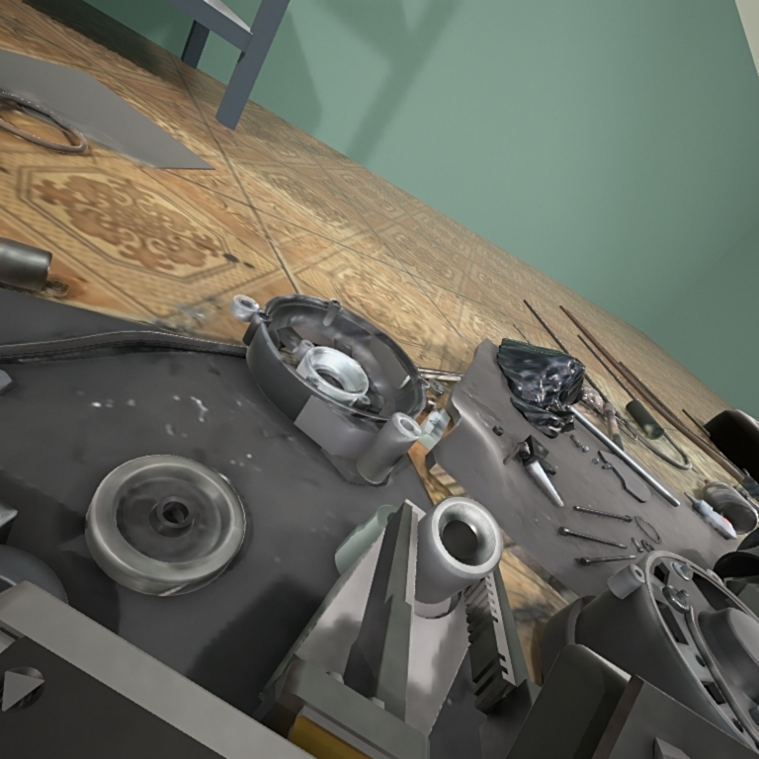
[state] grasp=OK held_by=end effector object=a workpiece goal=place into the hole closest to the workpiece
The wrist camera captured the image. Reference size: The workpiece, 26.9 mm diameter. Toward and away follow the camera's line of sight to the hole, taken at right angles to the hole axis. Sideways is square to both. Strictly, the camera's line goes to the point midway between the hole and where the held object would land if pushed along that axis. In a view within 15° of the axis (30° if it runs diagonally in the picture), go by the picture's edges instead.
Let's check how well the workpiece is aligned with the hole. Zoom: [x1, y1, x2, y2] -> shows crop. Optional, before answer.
[330, 470, 530, 670]
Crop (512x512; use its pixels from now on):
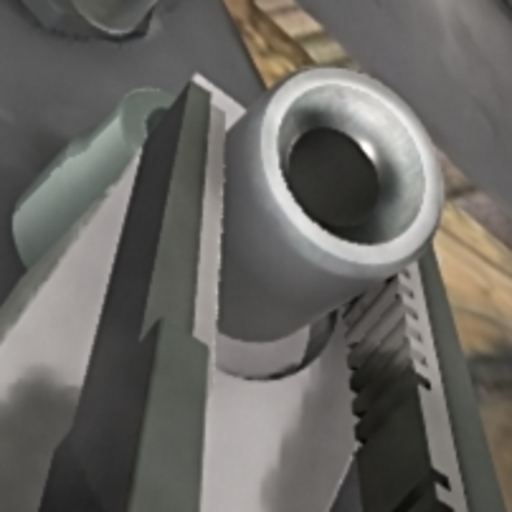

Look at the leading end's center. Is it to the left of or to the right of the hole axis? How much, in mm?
2.8 mm left

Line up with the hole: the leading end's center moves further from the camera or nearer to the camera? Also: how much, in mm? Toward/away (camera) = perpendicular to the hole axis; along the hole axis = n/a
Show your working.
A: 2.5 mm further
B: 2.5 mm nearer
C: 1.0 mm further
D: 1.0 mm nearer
Leading end at x=246, y=244, hole at x=246, y=273
Gap along the axis ≈ 1.4 mm
Pushed straight in, it lands at x=242, y=247
Its miss has a component of 15.0 px further from the camera
Scale that way ≈ 6.02 px/mm
Offset = 15.0 / 6.02 = 2.5 mm
Final answer: B
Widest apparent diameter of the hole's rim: 213 px
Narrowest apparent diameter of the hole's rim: 175 px
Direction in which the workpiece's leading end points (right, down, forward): [-0.31, 0.60, 0.74]
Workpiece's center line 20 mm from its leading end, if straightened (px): x=297, y=187
